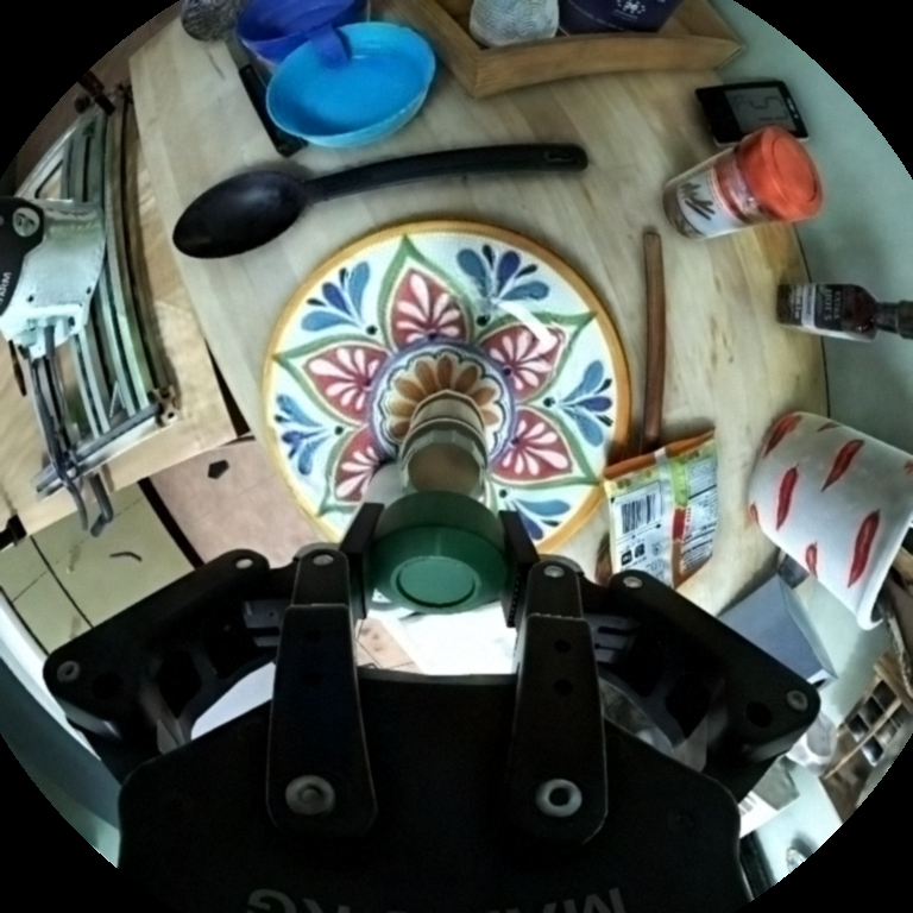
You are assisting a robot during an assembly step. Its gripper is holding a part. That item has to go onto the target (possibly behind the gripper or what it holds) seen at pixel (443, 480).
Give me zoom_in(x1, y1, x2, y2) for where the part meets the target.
zoom_in(280, 350, 550, 620)
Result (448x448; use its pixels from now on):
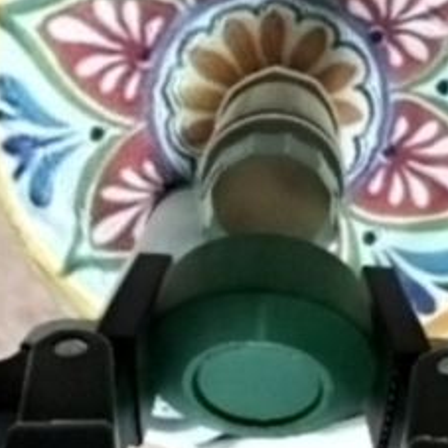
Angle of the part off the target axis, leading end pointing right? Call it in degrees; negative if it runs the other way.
0
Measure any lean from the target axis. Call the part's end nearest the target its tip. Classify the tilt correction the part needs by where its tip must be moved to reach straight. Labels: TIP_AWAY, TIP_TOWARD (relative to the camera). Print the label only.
TIP_AWAY
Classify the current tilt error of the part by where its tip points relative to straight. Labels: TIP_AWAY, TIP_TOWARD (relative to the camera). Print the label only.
TIP_TOWARD
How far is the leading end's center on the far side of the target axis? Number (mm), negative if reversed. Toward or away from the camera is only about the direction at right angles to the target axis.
5
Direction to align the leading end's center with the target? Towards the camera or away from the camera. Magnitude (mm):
towards, 5 mm
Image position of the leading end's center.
[263, 314]
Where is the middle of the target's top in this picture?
[270, 216]
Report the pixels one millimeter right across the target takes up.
4.2
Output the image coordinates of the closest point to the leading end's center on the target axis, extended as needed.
[264, 290]
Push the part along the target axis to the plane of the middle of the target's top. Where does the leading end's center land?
[268, 236]
